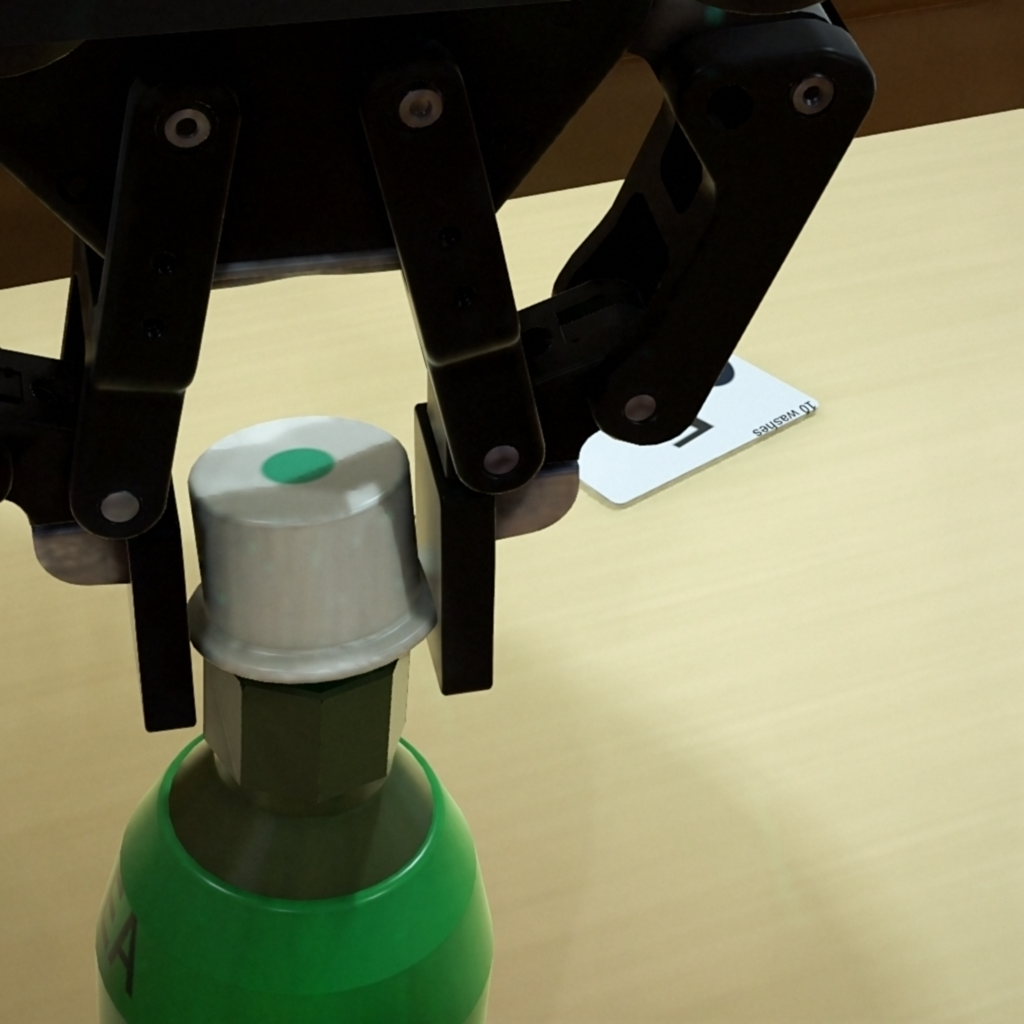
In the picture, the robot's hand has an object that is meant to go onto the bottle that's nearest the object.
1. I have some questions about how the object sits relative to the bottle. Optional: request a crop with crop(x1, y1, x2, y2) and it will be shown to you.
crop(160, 390, 560, 790)
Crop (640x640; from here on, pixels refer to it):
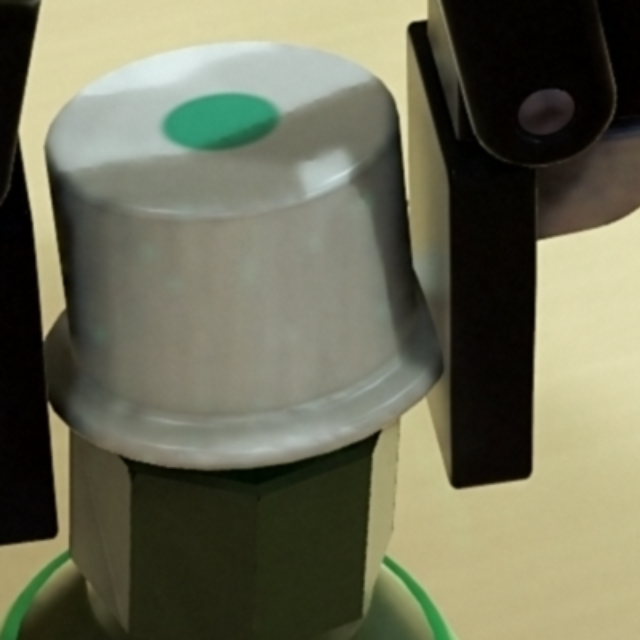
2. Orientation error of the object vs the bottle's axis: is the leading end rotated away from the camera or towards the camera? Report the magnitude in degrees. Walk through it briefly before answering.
Leading end at [248, 357]
20 mm back along its center line: [223, 157]
If it were straight, that would be at [254, 177]
The difference has a component of 23.1 px away from the camera
At about 7.36 px/mm, that's 23.1 / 7.36 = 3.1 mm
Its top leans asin(3.1 / 20) = 9° that way, so its leading end points towards the camera
Answer: 9 degrees towards
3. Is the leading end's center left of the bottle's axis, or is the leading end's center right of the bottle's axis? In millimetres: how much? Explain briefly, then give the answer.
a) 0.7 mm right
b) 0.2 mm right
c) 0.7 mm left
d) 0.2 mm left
Leading end at [248, 357], bottle at [238, 381]
Gap along the axis ≈ 4.6 mm
Pushed straight on, it lands at [246, 397]
Its miss has a component of 8.5 px right
Scale that way ≈ 11.43 px/mm
Offset = 8.5 / 11.43 = 0.7 mm
Answer: a
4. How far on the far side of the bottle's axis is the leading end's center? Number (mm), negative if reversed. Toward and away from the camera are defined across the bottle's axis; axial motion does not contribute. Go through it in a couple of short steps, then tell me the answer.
Leading end at [248, 357], bottle at [238, 381]
Gap along the axis ≈ 4.6 mm
Pushed straight on, it lands at [246, 397]
Its miss has a component of 15.5 px towards the camera
Scale that way ≈ 7.55 px/mm
Offset = 15.5 / 7.55 = 2.1 mm
Answer: -2.1
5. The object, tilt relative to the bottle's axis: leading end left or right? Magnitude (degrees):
8 degrees right
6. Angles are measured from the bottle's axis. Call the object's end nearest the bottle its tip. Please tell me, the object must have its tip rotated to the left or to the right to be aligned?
To the left.
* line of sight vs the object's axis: 59 degrees
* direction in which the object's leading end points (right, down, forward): [0.07, 0.87, 0.49]
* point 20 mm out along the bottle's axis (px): [245, 204]
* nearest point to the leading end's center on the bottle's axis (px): [240, 342]
